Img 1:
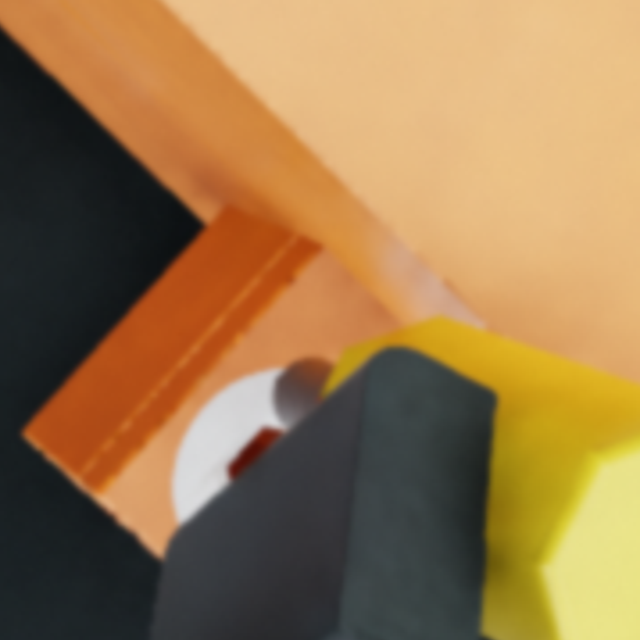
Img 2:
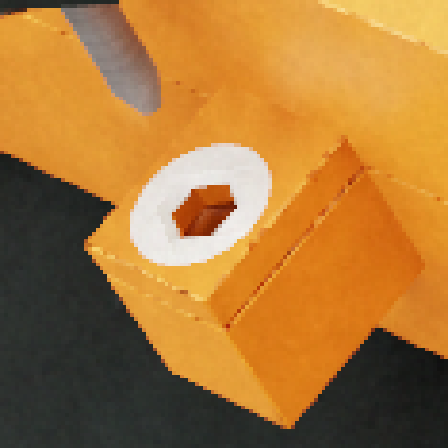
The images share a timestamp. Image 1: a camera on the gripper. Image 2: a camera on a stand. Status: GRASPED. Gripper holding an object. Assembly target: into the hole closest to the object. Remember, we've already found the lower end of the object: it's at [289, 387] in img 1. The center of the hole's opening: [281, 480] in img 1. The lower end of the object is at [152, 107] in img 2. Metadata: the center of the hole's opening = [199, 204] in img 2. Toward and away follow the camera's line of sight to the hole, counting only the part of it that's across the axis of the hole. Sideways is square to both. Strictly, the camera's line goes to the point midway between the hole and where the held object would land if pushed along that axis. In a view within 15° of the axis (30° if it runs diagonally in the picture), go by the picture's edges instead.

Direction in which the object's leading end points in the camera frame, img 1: [-0.31, -0.18, 0.93]
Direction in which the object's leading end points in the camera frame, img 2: [0.35, 0.66, 0.66]
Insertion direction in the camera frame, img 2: [0.36, 0.64, 0.68]
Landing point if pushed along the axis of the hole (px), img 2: [182, 153]
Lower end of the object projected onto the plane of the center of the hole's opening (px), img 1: [255, 367]
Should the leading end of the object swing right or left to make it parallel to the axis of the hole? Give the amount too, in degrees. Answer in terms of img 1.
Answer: Right, 1 degree
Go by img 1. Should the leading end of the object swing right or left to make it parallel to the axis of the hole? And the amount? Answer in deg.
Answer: Right, 1 degree
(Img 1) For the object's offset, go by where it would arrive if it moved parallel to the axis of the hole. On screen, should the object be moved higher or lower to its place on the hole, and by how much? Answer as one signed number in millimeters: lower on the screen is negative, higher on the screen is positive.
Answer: -8 mm
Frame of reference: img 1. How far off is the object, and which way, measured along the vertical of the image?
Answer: 8 mm toward the top
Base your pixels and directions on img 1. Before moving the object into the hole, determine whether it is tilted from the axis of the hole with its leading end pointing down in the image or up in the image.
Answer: Down
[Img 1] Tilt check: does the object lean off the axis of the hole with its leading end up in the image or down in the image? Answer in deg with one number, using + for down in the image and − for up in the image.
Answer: 2
